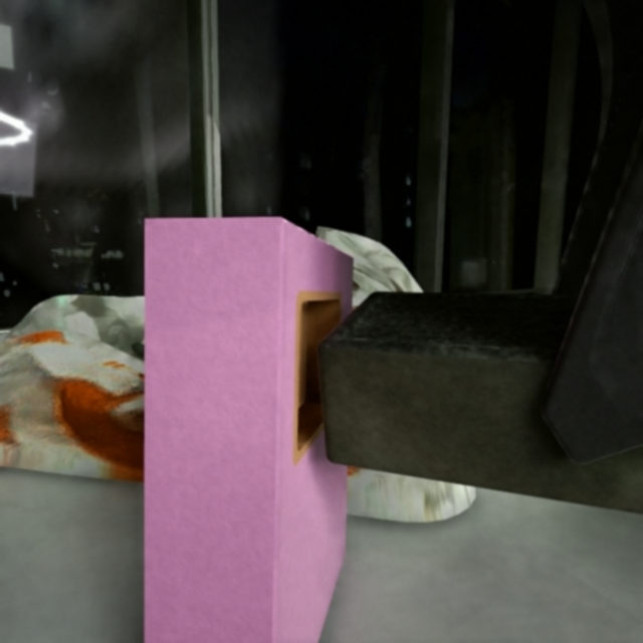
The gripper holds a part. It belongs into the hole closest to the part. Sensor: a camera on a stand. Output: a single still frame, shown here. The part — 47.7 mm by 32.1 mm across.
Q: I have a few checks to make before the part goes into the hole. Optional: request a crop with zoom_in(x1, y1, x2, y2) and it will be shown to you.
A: zoom_in(250, 130, 580, 460)
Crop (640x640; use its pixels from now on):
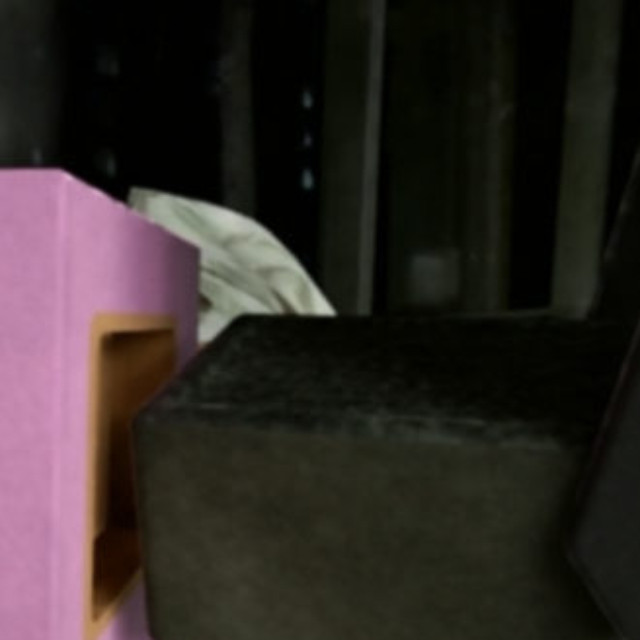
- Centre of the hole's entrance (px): [140, 451]
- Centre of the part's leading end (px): [193, 459]
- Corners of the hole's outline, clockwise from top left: [97, 332], [174, 328], [169, 530], [90, 629]
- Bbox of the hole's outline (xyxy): [90, 328, 174, 629]
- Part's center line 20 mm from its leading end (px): [335, 470]
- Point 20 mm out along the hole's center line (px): [280, 459]
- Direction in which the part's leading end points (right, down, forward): [-0.93, -0.04, 0.37]
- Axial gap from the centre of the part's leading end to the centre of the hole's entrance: 7.8 mm
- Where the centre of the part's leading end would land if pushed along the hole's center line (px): [140, 456]
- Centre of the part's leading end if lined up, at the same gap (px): [193, 454]
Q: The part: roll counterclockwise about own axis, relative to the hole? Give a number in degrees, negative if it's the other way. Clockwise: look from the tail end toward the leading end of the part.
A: +15
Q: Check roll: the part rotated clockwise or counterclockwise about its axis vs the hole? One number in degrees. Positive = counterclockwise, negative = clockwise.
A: +15
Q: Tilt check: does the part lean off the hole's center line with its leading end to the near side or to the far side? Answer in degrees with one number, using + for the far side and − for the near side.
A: +9
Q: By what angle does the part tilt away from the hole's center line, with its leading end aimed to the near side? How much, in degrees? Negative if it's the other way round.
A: -9
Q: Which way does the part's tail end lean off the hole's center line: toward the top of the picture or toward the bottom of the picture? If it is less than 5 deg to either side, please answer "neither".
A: neither
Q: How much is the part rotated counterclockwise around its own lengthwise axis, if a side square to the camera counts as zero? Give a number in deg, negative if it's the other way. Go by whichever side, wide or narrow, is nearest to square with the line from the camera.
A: +25
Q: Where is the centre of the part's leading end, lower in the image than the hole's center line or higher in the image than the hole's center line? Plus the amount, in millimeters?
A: 0.7 mm lower
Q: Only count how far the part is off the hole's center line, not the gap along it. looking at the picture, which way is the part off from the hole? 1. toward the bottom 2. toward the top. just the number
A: 1
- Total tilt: 9 deg
